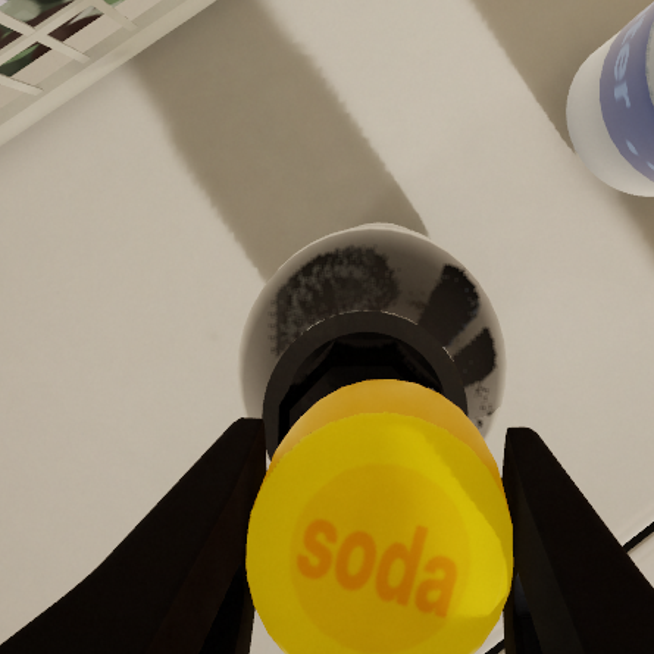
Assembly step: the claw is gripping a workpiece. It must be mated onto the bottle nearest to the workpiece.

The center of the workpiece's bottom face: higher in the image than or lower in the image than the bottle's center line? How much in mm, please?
lower, 5 mm
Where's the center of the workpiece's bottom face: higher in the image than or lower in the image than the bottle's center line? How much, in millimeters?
lower, 5 mm
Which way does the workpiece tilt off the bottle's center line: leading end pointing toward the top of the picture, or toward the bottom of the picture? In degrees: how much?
up, 1°
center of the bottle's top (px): (361, 441)
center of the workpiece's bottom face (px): (384, 495)
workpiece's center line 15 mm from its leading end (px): (380, 541)
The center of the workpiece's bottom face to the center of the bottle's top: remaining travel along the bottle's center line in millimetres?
Unclear when looking along the axis: probably 2 to 16 mm. A look from the side would help.
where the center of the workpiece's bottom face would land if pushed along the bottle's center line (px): (384, 478)
